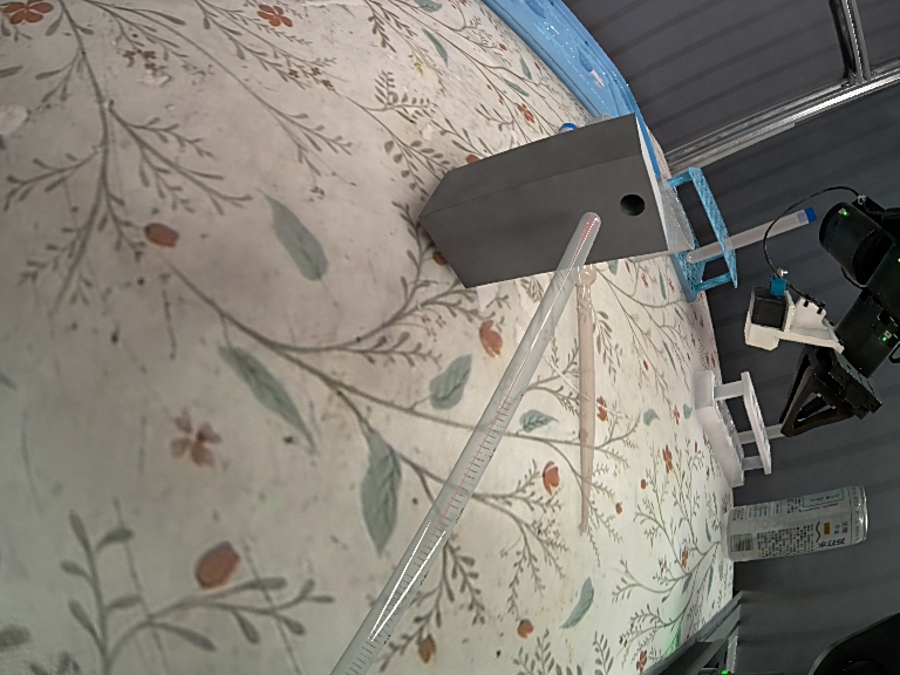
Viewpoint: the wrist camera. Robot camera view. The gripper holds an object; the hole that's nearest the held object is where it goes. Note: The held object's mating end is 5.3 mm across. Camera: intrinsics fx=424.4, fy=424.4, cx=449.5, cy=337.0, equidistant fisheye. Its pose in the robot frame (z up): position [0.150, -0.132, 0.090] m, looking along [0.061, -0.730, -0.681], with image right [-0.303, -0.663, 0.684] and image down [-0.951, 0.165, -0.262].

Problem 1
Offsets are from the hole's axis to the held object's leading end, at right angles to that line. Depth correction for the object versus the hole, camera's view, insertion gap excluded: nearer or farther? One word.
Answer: nearer

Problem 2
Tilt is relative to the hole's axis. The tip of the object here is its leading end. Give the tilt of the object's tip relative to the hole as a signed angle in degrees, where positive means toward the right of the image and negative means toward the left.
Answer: +13°

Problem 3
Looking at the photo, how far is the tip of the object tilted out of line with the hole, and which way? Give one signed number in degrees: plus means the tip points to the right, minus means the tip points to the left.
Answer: 13°

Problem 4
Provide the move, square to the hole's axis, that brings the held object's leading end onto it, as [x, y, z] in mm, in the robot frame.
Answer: [-2.8, -2.4, 9.8]

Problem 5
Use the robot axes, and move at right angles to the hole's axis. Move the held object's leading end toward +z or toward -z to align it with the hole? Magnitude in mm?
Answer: 9.8 mm +z

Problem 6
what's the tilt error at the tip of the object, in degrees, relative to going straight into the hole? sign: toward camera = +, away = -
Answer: +6°

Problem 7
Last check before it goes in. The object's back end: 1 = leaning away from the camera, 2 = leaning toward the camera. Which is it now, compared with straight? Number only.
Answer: 1

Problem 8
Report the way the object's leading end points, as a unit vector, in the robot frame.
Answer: [0.62, -0.75, 0.25]

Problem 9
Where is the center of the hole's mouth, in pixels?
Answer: (632, 205)

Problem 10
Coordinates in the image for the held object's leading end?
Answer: (593, 216)

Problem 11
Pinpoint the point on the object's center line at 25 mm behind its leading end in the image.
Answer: (562, 283)

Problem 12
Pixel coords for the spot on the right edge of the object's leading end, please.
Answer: (601, 217)

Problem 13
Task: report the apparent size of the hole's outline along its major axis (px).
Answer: 26

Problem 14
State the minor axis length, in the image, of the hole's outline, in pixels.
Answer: 22

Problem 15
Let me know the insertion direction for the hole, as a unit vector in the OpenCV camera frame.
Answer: [0.30, -0.75, 0.59]

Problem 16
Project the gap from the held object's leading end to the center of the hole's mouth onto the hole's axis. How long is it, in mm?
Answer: 3.3 mm

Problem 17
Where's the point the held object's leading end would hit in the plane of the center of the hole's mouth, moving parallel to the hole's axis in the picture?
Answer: (593, 209)

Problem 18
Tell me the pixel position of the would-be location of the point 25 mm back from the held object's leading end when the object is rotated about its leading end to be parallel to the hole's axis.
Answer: (587, 279)
